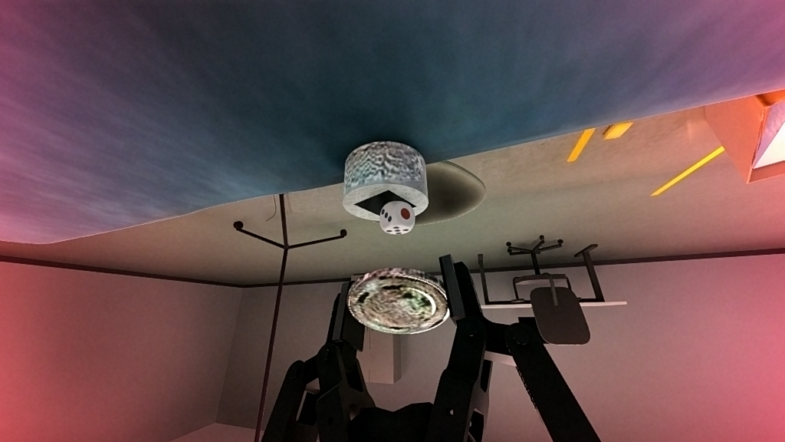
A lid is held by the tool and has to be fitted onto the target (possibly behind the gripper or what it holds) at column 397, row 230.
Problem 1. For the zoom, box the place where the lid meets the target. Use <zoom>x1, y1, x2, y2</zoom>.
<zoom>310, 200, 510, 400</zoom>
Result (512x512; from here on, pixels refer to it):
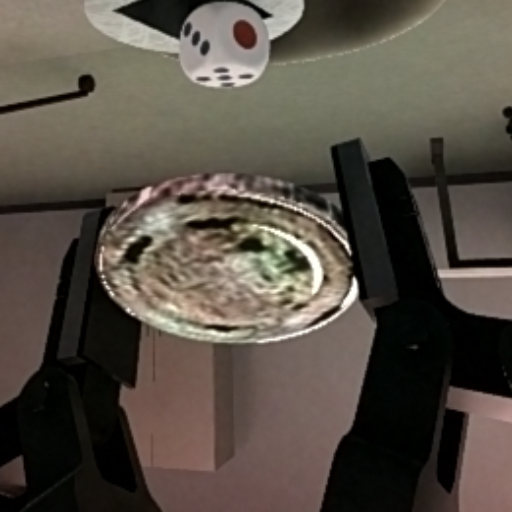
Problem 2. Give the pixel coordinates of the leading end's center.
[229, 261]
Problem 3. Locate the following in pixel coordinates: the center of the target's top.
[224, 77]
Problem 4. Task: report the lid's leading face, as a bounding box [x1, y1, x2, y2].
[97, 173, 363, 329]
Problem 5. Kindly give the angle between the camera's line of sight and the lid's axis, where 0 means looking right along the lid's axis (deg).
57
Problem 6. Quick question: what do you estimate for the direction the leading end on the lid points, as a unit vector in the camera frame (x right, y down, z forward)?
[0.04, -0.61, 0.79]
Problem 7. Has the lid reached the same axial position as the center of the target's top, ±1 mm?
no
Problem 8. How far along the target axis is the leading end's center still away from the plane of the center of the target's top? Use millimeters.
44 mm
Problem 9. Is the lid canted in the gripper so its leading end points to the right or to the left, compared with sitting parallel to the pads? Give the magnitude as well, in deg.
Can't tell exactly from this view: probably between 16° left and 12° right. A closer look or another angle would help.
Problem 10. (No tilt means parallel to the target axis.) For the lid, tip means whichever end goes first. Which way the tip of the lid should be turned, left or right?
It should be turned to the left.
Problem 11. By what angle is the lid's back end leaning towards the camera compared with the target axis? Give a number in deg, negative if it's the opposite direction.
31
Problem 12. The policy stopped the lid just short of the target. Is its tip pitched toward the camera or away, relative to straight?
Its tip is pitched away from the camera.
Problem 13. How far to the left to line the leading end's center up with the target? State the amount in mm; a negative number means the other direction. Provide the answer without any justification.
0
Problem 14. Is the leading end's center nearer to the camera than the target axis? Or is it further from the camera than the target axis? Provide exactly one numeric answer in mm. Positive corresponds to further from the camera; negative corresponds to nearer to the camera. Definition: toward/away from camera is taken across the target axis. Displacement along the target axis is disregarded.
0
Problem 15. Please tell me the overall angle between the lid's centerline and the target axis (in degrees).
31
